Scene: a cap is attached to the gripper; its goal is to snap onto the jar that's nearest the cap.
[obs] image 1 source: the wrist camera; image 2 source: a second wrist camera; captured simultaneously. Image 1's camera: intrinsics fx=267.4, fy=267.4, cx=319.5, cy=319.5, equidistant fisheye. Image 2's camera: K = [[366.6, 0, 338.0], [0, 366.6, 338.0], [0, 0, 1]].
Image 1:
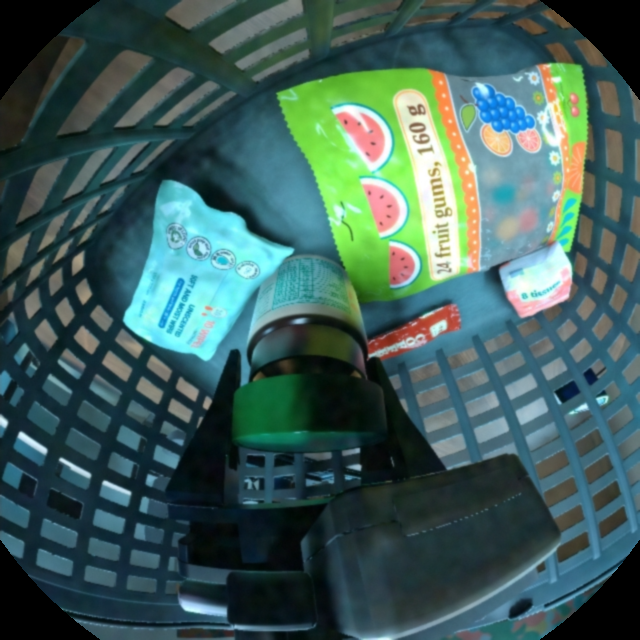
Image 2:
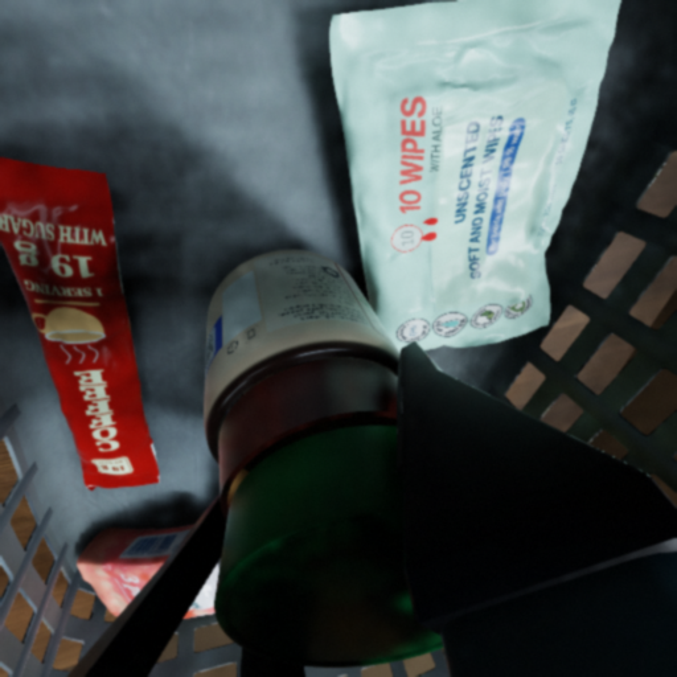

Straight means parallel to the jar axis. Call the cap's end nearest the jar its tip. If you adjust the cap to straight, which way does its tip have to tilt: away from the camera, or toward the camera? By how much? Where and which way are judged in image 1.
Away from the camera, 13 degrees
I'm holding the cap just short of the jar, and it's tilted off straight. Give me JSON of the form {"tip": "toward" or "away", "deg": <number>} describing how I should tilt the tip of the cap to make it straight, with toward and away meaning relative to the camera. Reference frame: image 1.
{"tip": "away", "deg": 13}
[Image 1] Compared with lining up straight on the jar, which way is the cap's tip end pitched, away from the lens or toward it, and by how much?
Toward the lens, 13°
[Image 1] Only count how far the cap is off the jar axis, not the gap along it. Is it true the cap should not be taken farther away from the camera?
No
